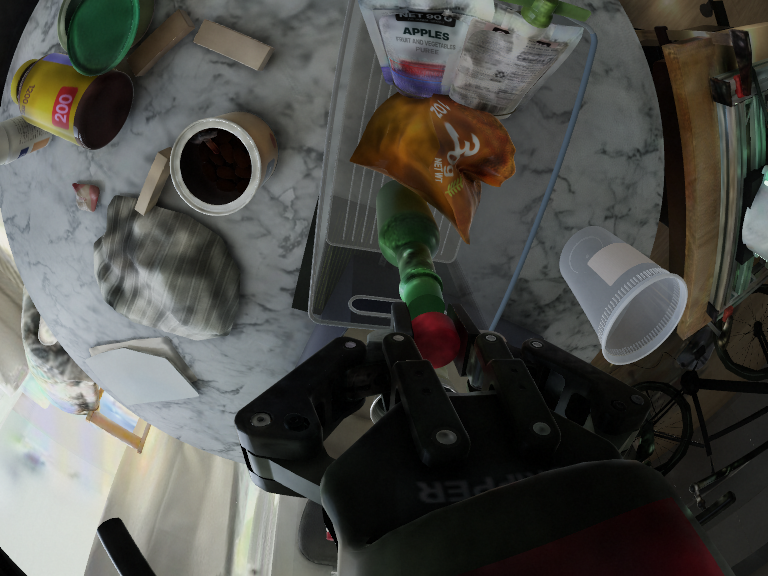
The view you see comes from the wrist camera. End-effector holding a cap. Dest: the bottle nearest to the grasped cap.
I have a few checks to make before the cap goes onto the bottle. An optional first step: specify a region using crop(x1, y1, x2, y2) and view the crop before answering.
crop(360, 240, 490, 370)
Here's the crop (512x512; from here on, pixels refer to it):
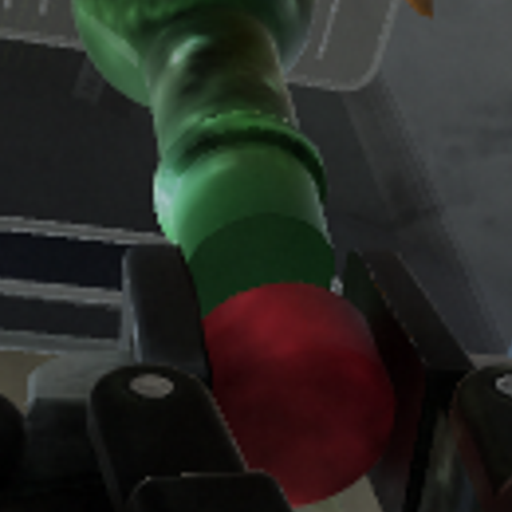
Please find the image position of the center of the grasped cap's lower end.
[276, 364]
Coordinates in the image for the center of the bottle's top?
[260, 276]
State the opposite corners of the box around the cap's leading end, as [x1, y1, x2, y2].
[179, 281, 372, 441]
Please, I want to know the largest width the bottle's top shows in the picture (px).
153 px
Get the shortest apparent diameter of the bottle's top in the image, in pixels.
118 px
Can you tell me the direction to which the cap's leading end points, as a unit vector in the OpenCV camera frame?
[-0.06, -0.46, 0.88]
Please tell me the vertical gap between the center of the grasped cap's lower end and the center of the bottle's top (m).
0.023 m
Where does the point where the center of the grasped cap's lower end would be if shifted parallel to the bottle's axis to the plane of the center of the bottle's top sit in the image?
[251, 251]
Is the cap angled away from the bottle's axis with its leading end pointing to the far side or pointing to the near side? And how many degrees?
far side, 6 deg
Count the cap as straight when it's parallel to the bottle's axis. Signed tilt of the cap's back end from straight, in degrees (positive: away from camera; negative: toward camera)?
-6°
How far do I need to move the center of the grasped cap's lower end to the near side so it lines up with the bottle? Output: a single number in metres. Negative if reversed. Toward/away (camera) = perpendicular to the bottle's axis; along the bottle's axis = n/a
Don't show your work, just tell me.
-0.005
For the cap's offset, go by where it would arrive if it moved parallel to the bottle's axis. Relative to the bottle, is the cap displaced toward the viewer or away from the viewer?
Toward the viewer
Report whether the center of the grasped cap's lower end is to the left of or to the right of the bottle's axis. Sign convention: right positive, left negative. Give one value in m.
0.000
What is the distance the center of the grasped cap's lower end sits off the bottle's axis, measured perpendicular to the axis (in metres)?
0.005 m
